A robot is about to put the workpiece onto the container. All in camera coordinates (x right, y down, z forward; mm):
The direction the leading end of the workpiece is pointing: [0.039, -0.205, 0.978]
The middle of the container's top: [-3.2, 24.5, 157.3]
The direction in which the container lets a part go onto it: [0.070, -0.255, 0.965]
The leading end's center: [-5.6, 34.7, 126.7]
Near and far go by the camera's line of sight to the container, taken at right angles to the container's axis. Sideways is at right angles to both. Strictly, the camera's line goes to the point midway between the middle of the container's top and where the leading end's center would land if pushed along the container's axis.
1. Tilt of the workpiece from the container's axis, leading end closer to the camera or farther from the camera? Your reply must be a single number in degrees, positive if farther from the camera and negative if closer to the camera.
3
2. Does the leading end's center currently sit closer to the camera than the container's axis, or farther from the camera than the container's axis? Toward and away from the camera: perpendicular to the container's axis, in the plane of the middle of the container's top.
farther
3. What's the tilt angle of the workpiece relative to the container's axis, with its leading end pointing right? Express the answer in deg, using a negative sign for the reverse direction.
-1
